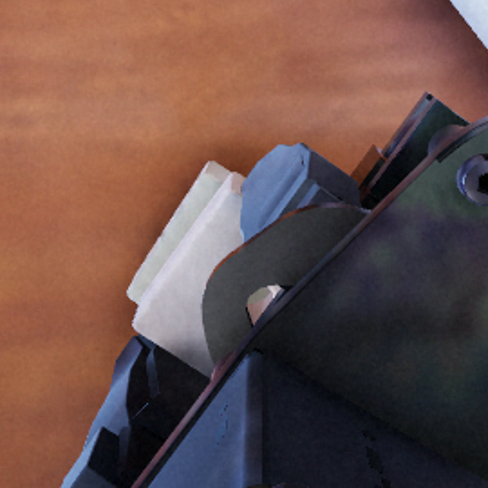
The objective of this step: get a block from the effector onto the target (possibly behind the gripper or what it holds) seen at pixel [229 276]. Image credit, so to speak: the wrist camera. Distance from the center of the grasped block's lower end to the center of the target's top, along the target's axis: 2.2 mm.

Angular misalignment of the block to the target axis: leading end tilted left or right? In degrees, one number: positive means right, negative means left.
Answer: -2
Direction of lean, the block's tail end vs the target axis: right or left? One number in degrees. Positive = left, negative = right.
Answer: -2
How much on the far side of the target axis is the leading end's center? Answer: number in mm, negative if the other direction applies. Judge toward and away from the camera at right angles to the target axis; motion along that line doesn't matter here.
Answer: -0.7
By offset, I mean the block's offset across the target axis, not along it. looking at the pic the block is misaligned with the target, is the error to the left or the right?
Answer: to the right
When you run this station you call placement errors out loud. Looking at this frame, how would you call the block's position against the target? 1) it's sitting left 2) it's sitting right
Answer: 2
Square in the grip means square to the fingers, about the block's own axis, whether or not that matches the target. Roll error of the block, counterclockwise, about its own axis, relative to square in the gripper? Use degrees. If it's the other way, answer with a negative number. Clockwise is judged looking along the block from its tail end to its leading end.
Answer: -1
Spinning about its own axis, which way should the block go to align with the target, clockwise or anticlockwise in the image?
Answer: It should go anticlockwise.
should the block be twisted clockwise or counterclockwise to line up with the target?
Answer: counterclockwise
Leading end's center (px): (249, 279)
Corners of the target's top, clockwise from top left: (204, 169), (338, 256), (254, 378), (122, 296)
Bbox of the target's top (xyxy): [122, 169, 338, 378]
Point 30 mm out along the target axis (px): (220, 327)
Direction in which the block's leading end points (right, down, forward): [-0.13, -0.18, 0.98]
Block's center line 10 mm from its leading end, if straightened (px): (248, 294)
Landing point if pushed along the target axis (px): (250, 276)
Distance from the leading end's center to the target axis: 3.9 mm
